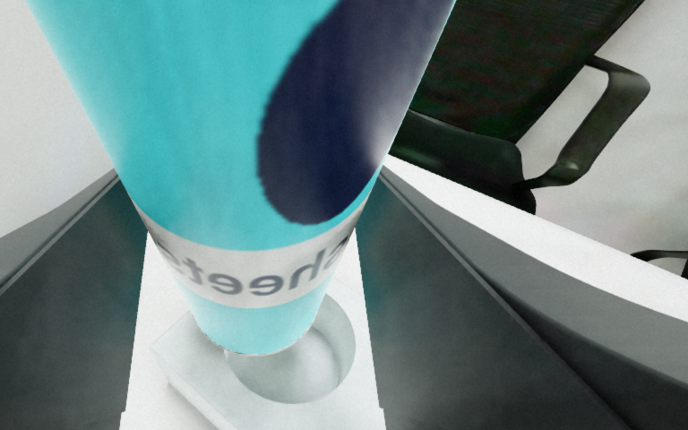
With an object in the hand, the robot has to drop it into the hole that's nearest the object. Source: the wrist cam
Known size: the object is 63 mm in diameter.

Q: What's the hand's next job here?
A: Swing the object's top 9.9° away from the camera, pivoting on its lower end. Shift the object 18.9 mm right and 16.8 mm toward the camera. Then push it straight in.

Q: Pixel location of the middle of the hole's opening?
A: [289, 336]

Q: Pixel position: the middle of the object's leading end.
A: [254, 291]

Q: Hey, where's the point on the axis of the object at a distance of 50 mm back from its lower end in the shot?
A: [253, 239]

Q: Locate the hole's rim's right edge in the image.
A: [355, 344]

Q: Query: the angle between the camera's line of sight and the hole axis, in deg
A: 25.4°

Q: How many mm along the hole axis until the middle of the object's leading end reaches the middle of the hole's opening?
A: 10.1 mm

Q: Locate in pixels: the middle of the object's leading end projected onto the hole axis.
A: [291, 327]

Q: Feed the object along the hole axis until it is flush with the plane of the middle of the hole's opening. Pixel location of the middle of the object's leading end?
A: [254, 302]

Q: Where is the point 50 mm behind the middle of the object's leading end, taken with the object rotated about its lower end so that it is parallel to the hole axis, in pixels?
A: [256, 220]
